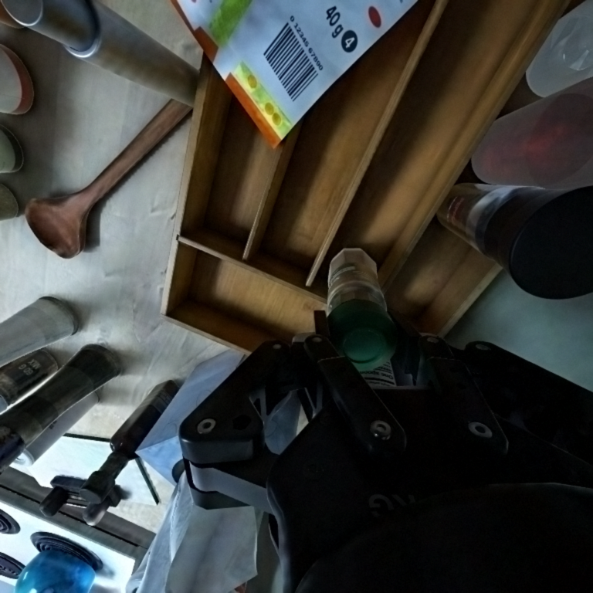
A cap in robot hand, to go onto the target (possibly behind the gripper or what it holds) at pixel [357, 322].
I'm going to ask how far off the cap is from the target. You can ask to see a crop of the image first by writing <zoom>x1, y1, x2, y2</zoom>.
<zoom>310, 270, 410, 370</zoom>
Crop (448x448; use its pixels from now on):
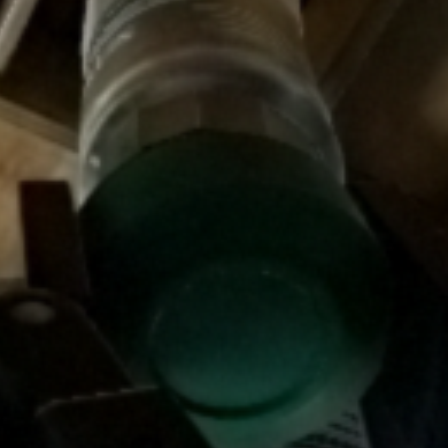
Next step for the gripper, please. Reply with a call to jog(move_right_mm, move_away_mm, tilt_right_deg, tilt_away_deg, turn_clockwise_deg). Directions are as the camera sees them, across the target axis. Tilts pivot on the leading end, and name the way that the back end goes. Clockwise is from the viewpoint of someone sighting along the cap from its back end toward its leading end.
jog(0.4, 2.0, -7, -2, 0)
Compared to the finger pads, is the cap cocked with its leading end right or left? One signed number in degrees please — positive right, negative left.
0.6
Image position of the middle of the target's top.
[211, 236]
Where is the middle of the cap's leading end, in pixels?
[211, 263]
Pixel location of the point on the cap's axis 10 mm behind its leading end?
[224, 306]
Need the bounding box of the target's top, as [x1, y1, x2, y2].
[91, 127, 338, 337]
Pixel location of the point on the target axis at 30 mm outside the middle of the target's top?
[224, 364]
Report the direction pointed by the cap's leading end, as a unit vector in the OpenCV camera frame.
[0.03, -0.44, 0.90]
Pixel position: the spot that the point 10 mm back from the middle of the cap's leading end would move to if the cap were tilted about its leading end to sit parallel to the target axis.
[215, 305]
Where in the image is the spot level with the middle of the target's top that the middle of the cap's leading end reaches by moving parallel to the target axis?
[207, 225]
